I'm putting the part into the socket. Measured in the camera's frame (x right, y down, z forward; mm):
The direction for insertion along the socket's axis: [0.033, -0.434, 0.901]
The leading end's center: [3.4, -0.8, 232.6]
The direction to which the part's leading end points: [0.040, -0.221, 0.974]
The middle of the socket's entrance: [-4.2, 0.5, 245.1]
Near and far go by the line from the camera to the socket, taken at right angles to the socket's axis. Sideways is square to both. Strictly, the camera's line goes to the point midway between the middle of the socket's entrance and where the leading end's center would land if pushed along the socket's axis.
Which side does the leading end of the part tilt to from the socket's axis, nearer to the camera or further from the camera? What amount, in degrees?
further, 13°

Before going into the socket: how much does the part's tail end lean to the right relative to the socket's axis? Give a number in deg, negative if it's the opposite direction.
-1

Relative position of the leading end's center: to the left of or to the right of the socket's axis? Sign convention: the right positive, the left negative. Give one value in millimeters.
7.5

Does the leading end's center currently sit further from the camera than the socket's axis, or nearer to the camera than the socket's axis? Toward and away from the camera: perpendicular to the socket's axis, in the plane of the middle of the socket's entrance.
nearer
